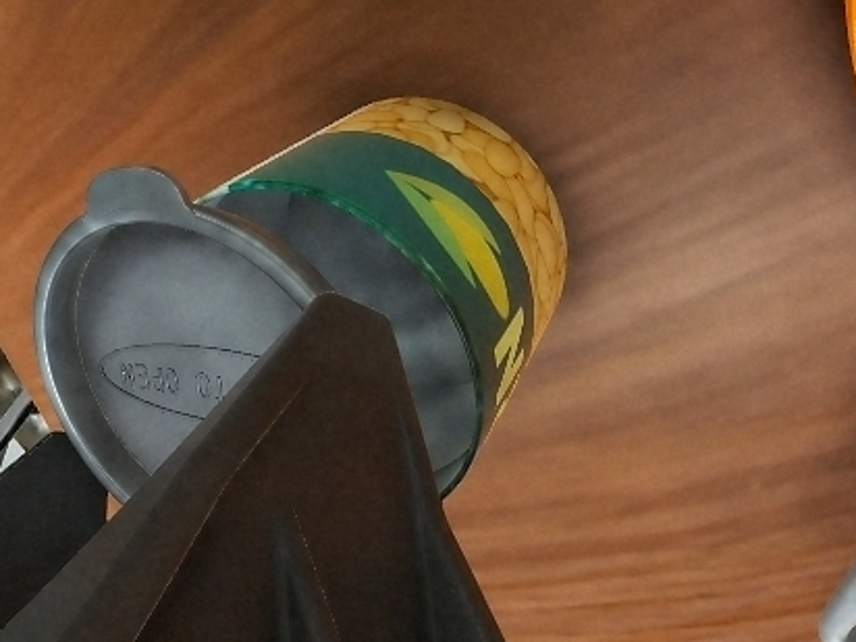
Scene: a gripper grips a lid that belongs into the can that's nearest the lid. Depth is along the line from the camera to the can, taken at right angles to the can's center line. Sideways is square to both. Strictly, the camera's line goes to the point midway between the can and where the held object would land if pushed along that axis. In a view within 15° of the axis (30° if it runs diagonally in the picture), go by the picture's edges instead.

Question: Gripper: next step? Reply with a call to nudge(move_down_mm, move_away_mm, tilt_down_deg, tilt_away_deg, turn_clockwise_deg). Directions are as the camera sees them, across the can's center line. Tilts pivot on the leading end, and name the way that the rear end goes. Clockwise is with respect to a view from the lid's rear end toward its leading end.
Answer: nudge(7.2, -5.2, -1, 4, 0)
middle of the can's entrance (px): [297, 370]
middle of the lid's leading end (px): [216, 382]
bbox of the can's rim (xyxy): [154, 190, 475, 518]
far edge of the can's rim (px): [210, 441]
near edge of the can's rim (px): [419, 265]
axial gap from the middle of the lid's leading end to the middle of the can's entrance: 10.4 mm
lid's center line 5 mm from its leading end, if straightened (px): [196, 397]
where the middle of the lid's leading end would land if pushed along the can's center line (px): [253, 351]
